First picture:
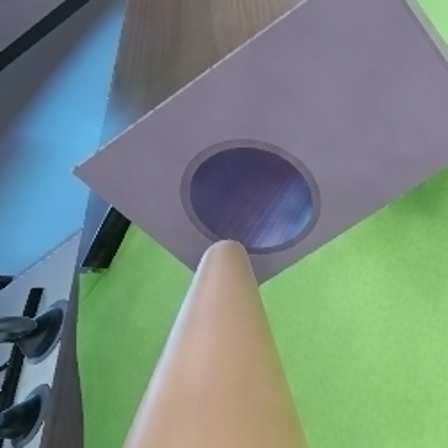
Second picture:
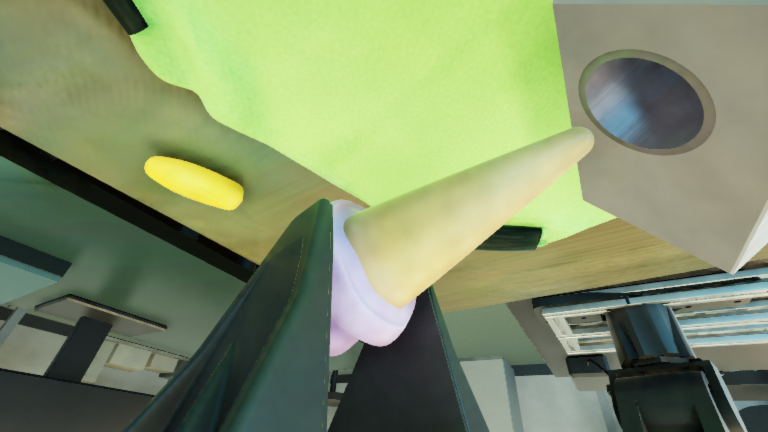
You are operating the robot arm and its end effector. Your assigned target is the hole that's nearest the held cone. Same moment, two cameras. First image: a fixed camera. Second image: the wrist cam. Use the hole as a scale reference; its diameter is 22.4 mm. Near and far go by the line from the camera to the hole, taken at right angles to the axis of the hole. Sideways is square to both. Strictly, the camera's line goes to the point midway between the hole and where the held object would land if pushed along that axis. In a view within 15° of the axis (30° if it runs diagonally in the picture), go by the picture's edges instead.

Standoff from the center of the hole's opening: 10.1 mm
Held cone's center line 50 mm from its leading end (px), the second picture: (397, 247)
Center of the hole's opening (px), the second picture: (636, 106)
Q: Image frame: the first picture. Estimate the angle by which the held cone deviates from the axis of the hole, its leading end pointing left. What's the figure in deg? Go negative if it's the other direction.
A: 25
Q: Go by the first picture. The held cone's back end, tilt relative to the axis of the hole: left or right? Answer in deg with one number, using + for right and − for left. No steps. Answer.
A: 25
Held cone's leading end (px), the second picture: (591, 133)
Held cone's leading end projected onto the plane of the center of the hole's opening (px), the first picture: (252, 209)
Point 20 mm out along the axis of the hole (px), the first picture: (188, 279)
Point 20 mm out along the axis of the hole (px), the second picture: (563, 174)
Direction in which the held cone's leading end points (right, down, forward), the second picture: [0.77, -0.50, -0.40]
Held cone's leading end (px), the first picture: (225, 244)
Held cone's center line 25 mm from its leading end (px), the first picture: (214, 416)
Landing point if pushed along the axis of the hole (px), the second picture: (628, 99)
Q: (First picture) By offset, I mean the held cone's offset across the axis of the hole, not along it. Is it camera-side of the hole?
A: No.
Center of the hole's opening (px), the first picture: (252, 200)
